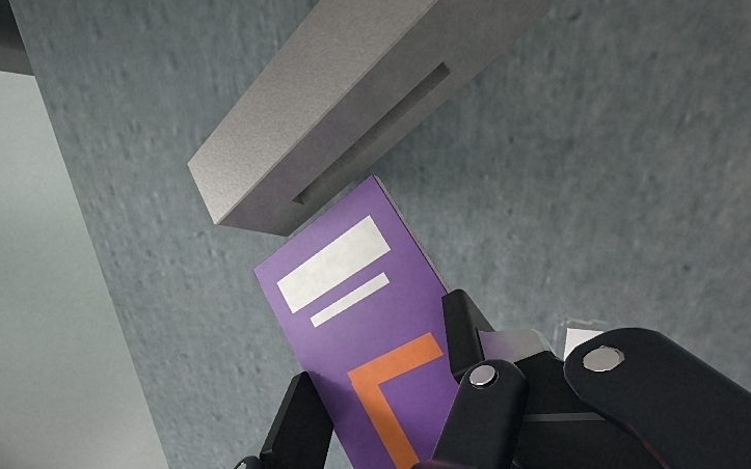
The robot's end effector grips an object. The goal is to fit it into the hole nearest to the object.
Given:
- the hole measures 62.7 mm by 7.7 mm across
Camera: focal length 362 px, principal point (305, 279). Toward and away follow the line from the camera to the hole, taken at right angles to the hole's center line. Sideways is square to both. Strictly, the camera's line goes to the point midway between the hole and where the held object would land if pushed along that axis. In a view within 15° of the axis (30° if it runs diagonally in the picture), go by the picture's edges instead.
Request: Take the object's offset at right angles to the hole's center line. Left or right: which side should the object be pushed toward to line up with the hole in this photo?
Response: right
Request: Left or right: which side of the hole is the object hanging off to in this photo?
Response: left
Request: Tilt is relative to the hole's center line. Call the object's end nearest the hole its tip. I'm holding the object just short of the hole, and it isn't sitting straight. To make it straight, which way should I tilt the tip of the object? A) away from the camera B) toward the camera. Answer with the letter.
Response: A
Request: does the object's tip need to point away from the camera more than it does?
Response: yes
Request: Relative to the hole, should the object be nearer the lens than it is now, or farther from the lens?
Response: Nearer
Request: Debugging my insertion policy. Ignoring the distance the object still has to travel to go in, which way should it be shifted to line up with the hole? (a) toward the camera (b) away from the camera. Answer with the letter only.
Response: a
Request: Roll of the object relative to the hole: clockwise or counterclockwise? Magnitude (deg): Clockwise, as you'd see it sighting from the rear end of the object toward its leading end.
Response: 0 degrees
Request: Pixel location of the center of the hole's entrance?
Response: (363, 142)
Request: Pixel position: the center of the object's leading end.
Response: (310, 227)
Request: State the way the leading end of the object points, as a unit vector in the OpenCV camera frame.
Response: [-0.47, -0.86, 0.21]
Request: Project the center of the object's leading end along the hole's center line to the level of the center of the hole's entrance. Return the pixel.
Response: (301, 211)
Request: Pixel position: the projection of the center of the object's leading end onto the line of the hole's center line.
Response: (375, 160)
